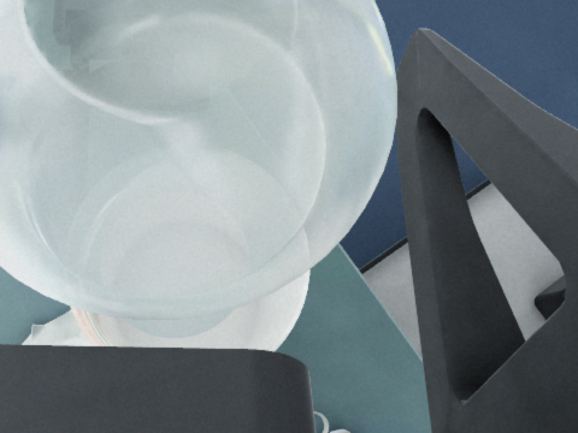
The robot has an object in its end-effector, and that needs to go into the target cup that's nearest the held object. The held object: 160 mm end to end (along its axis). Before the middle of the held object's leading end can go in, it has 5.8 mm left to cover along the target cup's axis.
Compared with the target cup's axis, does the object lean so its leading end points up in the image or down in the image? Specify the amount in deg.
5.3° down

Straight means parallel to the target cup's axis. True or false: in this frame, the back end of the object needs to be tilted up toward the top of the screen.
False

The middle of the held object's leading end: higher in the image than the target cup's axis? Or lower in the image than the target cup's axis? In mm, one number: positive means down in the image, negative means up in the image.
1.7

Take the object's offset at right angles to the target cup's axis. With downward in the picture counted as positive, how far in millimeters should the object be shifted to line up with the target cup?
-1.7 mm

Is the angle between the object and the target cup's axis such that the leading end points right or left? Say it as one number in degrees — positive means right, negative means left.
0.9
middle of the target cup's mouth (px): (188, 259)
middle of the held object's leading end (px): (175, 261)
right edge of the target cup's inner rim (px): (304, 260)
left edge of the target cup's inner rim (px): (68, 258)
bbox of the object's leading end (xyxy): [100, 191, 250, 338]
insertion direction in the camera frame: [-0.07, 0.29, 0.95]
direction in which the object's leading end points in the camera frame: [-0.05, 0.38, 0.92]
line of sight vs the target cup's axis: 8.6°
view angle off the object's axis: 13.8°
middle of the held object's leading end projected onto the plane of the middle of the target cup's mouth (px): (175, 264)
